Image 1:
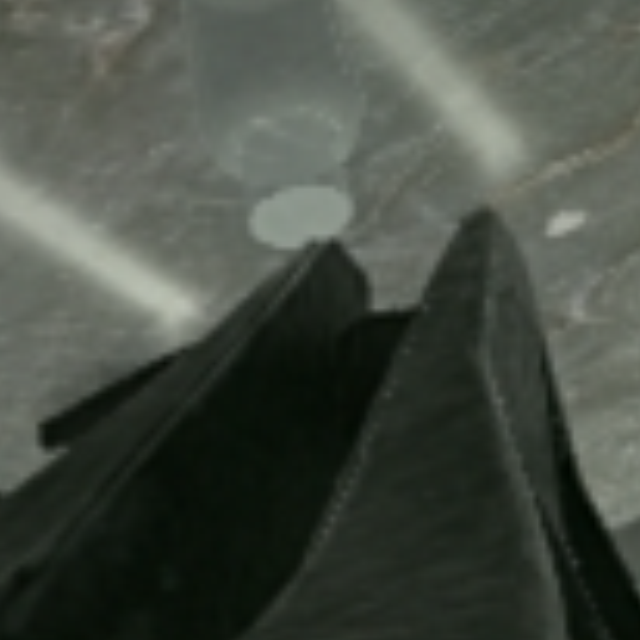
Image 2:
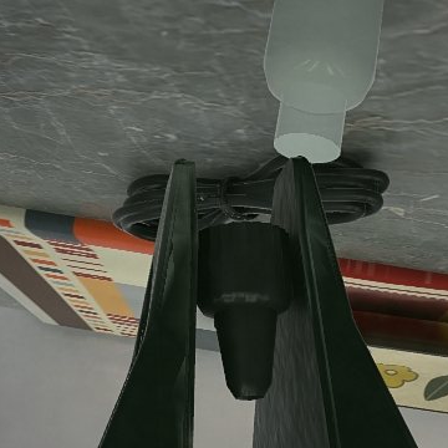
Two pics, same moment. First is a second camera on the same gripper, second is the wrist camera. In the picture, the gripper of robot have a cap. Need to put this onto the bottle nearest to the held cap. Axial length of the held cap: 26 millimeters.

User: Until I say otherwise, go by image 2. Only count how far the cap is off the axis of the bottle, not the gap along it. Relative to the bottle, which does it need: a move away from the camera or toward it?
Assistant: away
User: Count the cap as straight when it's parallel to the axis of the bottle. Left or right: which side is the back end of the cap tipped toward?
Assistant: Right
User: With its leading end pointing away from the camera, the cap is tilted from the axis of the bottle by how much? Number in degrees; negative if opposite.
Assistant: 2
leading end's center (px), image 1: (410, 335)
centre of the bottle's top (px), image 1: (301, 217)
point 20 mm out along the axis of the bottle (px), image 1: (331, 368)
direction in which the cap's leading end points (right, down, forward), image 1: [-0.05, -0.88, 0.47]
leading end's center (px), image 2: (241, 237)
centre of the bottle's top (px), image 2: (307, 148)
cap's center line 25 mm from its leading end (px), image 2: (249, 394)
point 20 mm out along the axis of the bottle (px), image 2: (290, 258)
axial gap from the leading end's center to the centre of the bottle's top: 18.9 mm
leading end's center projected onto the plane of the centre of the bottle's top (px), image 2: (260, 133)
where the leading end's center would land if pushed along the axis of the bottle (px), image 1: (375, 194)
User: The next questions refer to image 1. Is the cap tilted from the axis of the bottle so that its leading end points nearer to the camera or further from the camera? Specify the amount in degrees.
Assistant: nearer, 7 deg
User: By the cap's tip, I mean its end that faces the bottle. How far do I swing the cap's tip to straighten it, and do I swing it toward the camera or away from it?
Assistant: 7°, away from the camera
